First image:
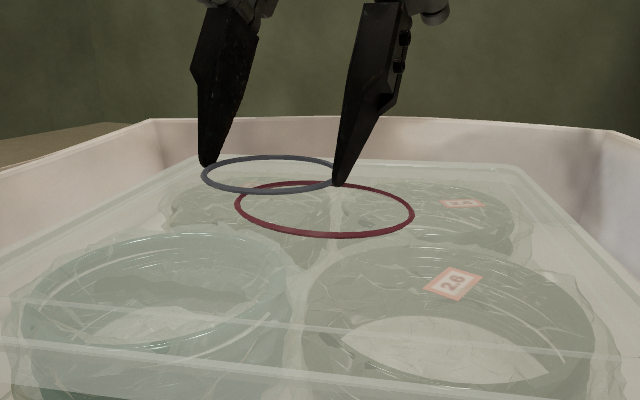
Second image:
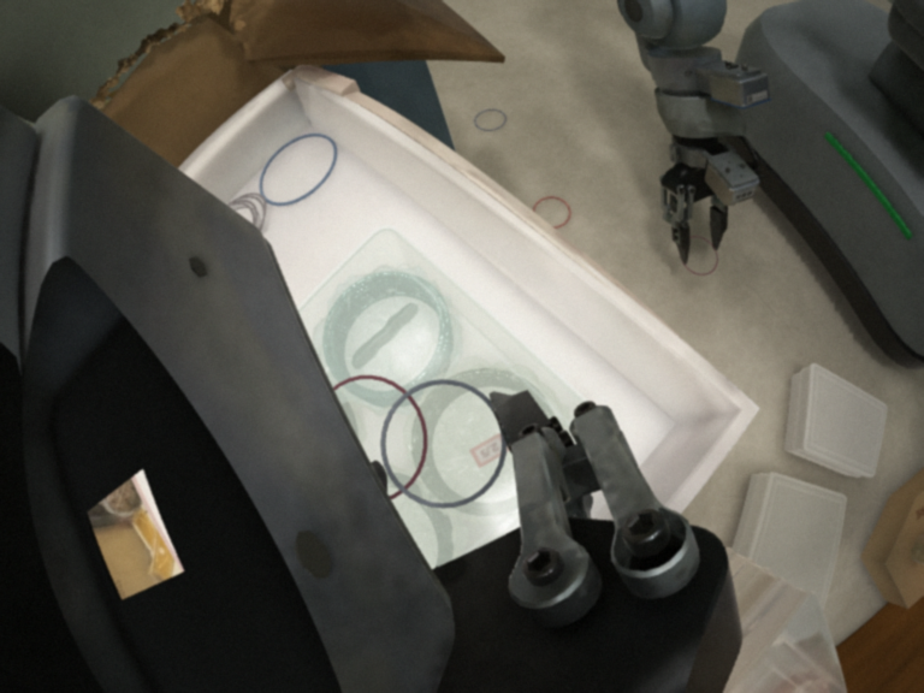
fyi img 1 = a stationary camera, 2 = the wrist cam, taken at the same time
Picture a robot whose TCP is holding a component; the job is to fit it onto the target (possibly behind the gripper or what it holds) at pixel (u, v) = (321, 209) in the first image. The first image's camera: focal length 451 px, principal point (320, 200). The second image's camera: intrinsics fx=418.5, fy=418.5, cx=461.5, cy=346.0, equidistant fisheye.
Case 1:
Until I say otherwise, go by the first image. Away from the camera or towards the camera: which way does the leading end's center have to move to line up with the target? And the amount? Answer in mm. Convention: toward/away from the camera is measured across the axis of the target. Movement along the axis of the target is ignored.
towards, 29 mm

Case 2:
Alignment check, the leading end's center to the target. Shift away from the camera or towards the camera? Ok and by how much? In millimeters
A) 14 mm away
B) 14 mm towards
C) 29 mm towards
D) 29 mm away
C

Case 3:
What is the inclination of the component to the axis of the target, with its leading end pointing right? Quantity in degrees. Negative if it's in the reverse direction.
-1
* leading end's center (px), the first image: (272, 174)
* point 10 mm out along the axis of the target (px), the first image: (321, 177)
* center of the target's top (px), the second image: (367, 437)
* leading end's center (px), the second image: (442, 443)
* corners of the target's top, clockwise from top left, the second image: (384, 217), (626, 435), (367, 665), (194, 425)
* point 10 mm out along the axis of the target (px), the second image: (357, 436)
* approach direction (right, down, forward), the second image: [0.19, 0.25, 0.95]
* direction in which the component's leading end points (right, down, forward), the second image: [0.19, 0.24, 0.95]
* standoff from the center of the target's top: 3 mm
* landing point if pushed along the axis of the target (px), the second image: (444, 443)
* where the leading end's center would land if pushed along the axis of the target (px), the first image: (272, 184)
